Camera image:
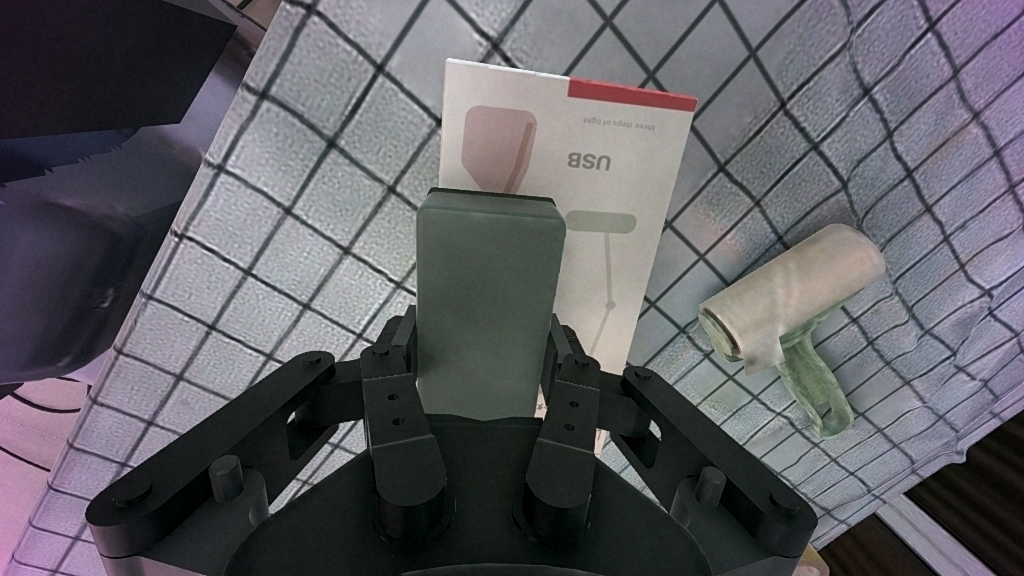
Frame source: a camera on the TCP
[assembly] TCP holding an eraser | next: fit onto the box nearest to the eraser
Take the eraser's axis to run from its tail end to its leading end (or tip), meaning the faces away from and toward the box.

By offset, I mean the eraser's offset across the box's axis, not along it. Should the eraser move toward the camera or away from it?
away
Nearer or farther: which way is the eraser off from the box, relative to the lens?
Nearer
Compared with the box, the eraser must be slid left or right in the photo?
Right
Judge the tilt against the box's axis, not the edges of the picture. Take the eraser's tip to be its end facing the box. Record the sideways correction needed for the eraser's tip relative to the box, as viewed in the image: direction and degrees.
Left, 5°
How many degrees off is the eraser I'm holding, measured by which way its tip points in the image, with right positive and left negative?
5°
